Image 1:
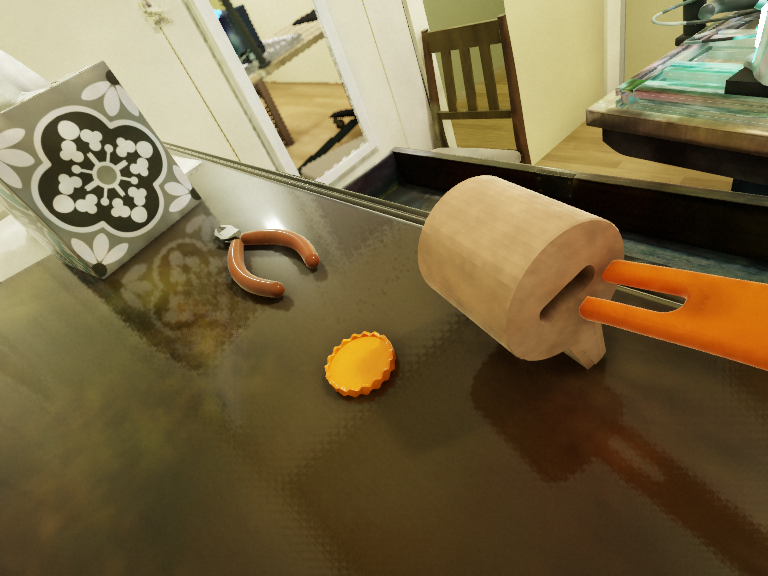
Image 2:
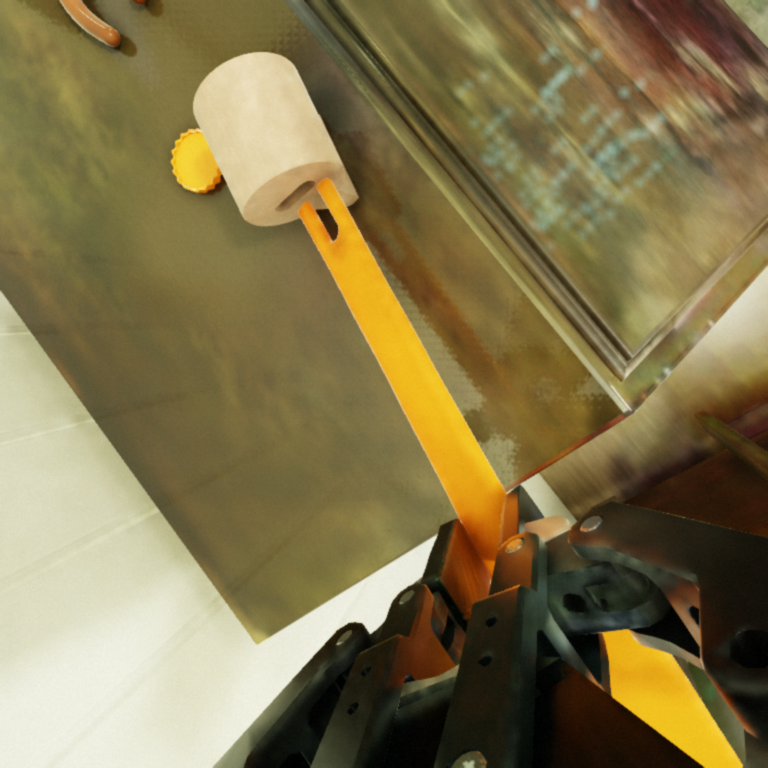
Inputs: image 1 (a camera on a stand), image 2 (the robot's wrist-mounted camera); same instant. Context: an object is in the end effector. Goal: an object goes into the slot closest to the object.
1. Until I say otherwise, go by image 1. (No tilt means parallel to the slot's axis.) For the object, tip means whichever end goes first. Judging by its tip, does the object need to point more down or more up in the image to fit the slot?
up

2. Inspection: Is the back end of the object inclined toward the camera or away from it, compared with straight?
The back end is inclined 7° toward the camera.

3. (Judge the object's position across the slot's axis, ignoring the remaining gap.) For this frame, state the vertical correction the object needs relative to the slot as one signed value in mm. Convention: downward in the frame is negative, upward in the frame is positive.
-5.8 mm

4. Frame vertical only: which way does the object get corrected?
Toward the bottom

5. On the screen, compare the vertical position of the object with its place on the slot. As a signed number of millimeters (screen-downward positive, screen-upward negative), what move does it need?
+5.8 mm

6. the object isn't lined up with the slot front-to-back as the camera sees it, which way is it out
back, away from the camera

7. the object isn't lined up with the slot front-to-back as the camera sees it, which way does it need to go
forward, toward the camera

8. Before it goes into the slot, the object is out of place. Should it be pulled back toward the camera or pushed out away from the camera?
Pulled back
